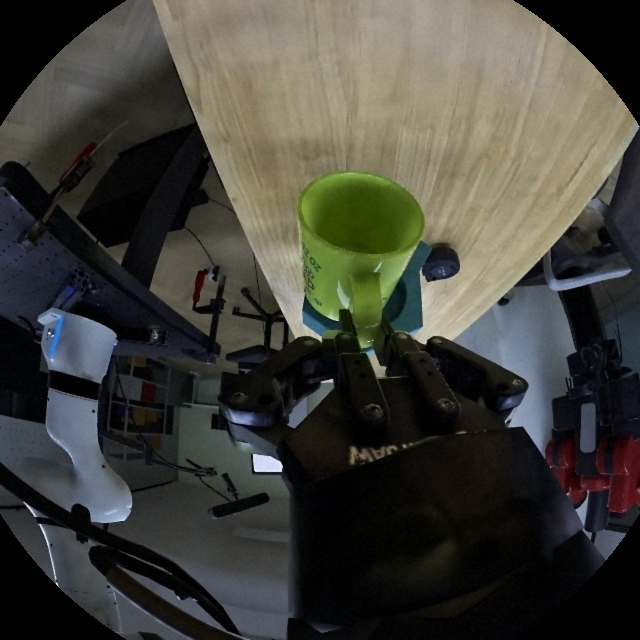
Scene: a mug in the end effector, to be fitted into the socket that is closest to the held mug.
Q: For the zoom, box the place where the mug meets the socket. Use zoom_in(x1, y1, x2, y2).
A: zoom_in(230, 210, 440, 420)
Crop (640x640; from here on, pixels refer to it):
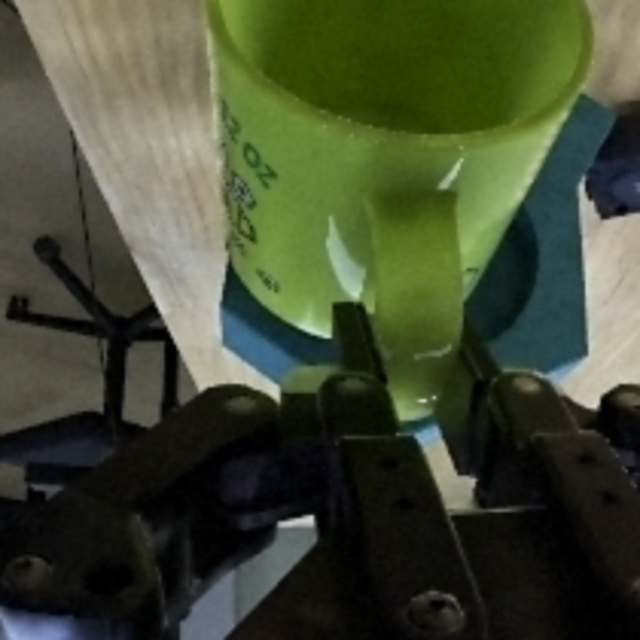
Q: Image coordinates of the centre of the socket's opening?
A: (416, 235)
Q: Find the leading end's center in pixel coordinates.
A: (357, 219)
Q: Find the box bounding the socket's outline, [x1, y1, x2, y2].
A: [286, 132, 538, 357]
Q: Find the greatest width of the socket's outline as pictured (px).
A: 258 px
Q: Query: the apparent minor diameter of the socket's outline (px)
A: 218 px
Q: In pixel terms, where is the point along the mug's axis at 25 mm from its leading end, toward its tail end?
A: (367, 174)
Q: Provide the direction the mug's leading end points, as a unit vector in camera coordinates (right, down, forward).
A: [-0.02, 0.39, 0.92]
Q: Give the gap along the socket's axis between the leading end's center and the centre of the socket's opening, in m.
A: 0.0199 m
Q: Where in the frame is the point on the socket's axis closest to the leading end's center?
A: (428, 205)
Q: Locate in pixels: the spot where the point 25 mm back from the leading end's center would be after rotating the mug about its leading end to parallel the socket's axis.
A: (368, 174)
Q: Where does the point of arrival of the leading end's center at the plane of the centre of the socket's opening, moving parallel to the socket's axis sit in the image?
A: (349, 250)
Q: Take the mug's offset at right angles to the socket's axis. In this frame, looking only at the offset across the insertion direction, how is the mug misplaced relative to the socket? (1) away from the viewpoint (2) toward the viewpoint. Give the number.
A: 2
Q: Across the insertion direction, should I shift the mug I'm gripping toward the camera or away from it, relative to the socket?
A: I should shift it away from the camera.
